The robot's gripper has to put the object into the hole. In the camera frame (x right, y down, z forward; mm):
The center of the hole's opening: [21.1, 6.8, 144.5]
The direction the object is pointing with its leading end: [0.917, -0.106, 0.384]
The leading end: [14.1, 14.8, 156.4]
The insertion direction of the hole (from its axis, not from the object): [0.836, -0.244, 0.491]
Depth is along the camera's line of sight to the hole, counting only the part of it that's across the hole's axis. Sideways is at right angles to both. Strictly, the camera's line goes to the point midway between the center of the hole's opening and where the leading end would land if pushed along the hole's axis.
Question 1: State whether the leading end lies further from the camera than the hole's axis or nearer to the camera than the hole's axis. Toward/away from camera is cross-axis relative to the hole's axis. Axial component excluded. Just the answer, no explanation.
further
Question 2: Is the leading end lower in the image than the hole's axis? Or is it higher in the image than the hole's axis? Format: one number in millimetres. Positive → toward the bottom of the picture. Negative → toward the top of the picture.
3.8
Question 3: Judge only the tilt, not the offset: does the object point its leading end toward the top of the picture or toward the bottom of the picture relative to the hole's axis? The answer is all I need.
down
